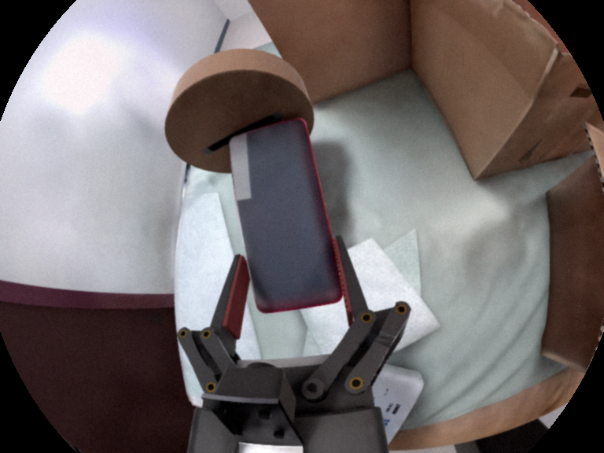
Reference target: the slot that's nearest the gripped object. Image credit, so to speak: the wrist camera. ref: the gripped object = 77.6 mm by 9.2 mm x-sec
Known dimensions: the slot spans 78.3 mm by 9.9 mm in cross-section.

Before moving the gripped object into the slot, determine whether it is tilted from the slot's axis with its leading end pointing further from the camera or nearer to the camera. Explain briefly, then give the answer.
If it were straight, the gripped object would be seen about 47° from end-on
It's seen about 59° from end-on
Its tail end leans 59 - 47 = 12° further from the camera, so its leading end points nearer to the camera
So: nearer
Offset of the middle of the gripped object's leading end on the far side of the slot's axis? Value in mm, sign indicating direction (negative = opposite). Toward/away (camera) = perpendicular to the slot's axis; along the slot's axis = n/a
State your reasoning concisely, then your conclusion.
Leading end at (265, 128), slot at (239, 133)
Gap along the axis ≈ 3.8 mm
Pushed straight in, it lands at (265, 125)
Its miss has a component of 5.3 px nearer to the camera
Scale that way ≈ 0.67 px/mm
Offset = 5.3 / 0.67 = 7.9 mm
So: -7.9
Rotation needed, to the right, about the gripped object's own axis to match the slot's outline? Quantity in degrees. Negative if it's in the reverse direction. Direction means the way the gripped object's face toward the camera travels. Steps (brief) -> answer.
Across its leading end, its midline runs from (232, 138) to (301, 119)
Matched to the slot, that would run from (235, 140) to (299, 115)
So it's rolled about 11° to the right
So: -11
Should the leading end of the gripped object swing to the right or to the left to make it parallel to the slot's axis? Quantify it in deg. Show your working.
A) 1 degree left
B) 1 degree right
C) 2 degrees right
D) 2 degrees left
Leading end at (265, 128)
50 mm back along its center line: (274, 175)
If it were straight, that would be at (271, 170)
The difference has a component of 2.4 px to the right
At about 1.14 px/mm, that's 2.4 / 1.14 = 2.1 mm
Its tail end leans asin(2.1 / 50) = 2° that way, so its leading end points to the left
So: C
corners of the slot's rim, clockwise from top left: (207, 147), (272, 114), (276, 120), (212, 151)
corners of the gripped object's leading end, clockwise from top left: (230, 136), (300, 116), (301, 121), (234, 140)
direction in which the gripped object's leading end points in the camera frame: [-0.20, -0.98, 0.07]
